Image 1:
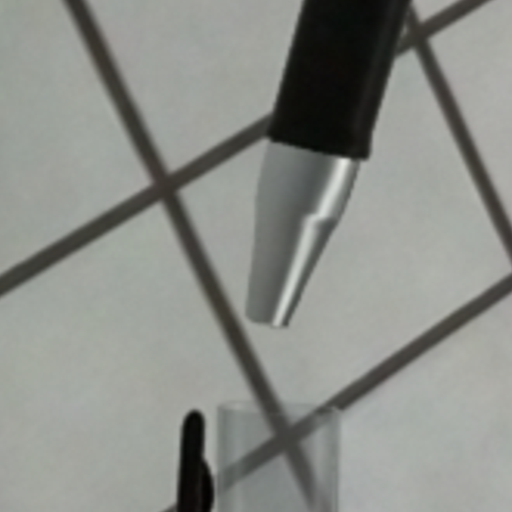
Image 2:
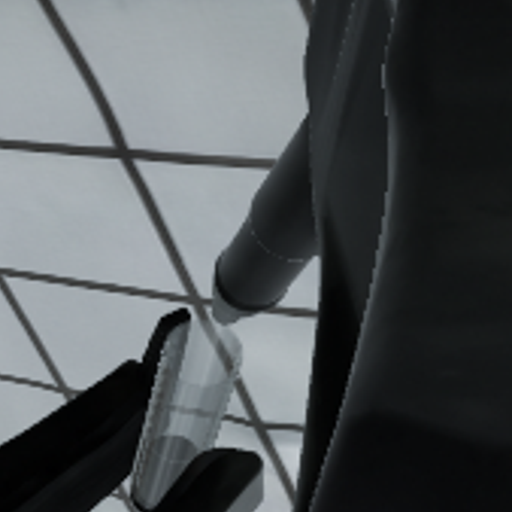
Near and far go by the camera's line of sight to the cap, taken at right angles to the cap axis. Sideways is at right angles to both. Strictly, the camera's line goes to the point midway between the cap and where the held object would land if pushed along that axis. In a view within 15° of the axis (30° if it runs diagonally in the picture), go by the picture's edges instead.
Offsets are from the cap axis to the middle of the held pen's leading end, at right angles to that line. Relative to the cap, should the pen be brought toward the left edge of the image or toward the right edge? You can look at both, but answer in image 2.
It should be brought toward the left edge.
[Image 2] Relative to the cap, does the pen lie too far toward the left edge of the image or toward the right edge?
It lies too far toward the right edge.
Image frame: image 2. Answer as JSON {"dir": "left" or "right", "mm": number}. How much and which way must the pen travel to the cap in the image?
{"dir": "left", "mm": 1.1}
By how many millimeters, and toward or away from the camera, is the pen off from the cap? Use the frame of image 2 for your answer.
2.4 mm away from the camera.
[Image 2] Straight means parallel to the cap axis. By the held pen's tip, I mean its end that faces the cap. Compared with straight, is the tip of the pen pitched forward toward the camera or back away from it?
The tip is pitched back away from the camera.
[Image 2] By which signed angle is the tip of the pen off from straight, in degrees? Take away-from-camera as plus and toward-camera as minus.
+14°
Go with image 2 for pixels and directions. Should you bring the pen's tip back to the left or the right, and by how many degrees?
The right, 6°
